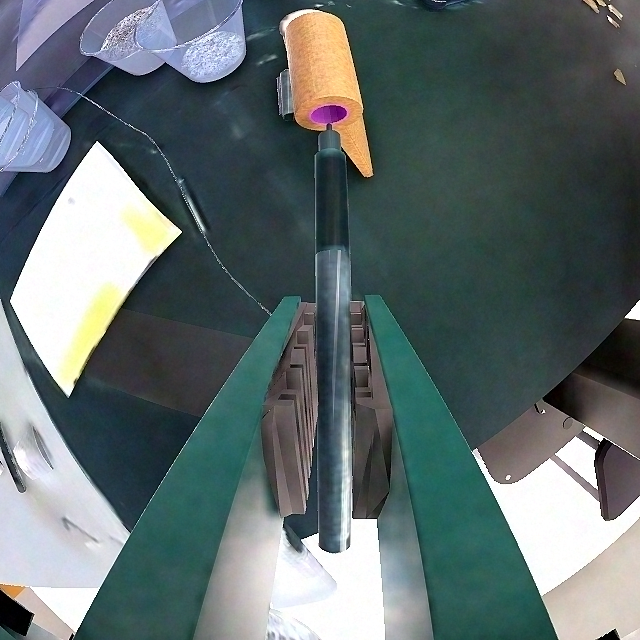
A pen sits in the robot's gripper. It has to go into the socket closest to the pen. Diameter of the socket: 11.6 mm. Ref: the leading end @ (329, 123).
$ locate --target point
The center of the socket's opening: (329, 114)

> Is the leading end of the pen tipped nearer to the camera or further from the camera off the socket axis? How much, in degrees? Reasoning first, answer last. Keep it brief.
If it were straight, the pen would be seen about 60° from end-on
It's seen about 48° from end-on
Its rear end leans 60 - 48 = 12° nearer to the camera, so its leading end points further from the camera
=> 12° further
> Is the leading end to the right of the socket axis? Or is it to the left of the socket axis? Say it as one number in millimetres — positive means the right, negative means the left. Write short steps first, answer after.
Leading end at (329, 123), socket at (329, 114)
Gap along the axis ≈ 3.6 mm
Pushed straight in, it lands at (327, 114)
Its miss has a component of 1.6 px to the left
Scale that way ≈ 3.13 px/mm
Offset = 1.6 / 3.13 = 0.5 mm
=> -0.5
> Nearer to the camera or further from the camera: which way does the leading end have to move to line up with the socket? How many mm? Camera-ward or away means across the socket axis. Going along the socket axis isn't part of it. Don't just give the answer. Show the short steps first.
Leading end at (329, 123), socket at (329, 114)
Gap along the axis ≈ 3.6 mm
Pushed straight in, it lands at (327, 114)
Its miss has a component of 0.1 px nearer to the camera
Scale that way ≈ 1.54 px/mm
Offset = 0.1 / 1.54 = 0.1 mm
=> 0.1 mm further
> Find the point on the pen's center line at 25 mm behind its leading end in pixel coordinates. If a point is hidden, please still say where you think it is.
(330, 188)
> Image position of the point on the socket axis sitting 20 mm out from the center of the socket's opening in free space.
(337, 168)
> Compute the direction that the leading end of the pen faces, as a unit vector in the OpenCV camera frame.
[-0.01, -0.99, 0.12]
